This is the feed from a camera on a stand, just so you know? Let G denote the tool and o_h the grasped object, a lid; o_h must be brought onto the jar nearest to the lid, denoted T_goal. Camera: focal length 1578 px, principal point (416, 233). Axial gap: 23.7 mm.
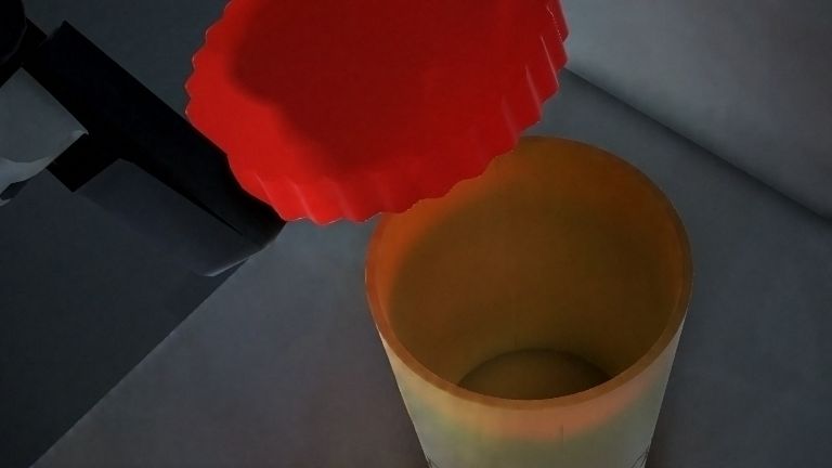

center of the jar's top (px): (527, 263)
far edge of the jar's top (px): (510, 134)
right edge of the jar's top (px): (692, 246)
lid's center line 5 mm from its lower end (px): (371, 52)
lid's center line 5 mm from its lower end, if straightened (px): (379, 55)
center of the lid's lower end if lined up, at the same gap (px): (522, 160)
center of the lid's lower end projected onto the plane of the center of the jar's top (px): (400, 186)
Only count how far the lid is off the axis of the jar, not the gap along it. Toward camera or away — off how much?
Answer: 15.5 mm away from the camera.
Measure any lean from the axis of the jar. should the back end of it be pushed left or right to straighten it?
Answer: right
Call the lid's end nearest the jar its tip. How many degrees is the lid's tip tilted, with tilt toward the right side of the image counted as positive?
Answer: 13°
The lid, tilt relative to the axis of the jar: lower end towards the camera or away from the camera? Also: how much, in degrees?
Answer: 9° towards
